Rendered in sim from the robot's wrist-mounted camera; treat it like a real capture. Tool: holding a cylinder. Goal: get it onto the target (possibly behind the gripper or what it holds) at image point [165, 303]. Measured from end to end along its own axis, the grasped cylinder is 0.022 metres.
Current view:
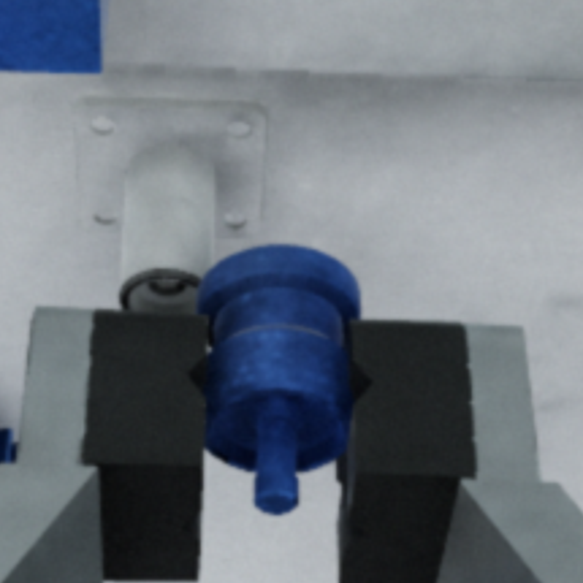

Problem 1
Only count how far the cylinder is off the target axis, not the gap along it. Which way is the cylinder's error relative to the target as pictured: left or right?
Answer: Right

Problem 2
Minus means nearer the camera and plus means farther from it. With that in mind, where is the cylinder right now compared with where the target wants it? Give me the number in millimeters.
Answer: -1.9 mm

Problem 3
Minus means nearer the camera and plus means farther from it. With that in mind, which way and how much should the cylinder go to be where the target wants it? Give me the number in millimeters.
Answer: +1.9 mm

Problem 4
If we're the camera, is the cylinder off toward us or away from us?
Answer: toward us
